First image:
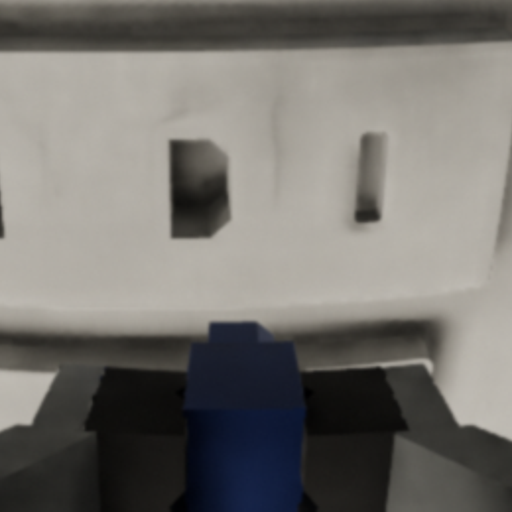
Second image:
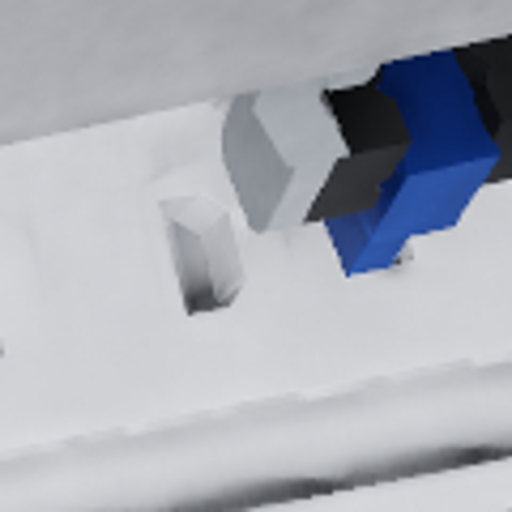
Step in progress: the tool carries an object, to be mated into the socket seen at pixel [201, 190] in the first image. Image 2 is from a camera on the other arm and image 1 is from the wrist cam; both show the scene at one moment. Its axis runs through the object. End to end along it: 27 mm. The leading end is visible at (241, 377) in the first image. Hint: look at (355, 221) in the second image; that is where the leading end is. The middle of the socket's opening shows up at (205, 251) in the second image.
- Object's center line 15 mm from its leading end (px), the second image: (393, 154)
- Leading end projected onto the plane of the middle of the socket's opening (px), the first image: (226, 241)
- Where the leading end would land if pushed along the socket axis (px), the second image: (248, 308)
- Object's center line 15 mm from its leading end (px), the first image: (242, 435)
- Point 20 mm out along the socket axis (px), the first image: (205, 256)

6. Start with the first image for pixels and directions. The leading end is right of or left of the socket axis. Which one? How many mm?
3 mm right

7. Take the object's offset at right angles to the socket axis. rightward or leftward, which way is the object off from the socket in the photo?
rightward

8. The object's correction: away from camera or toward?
Toward the camera.

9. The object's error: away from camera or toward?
Away from the camera.

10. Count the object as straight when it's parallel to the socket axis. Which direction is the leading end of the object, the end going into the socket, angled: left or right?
right
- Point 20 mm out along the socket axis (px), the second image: (261, 200)

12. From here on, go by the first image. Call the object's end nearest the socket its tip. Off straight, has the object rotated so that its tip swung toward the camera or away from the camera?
Away from the camera

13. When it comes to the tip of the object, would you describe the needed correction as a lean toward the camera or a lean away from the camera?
Toward

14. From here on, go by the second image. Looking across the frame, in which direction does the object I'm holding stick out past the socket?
To the right.

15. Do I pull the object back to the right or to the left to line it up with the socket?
left
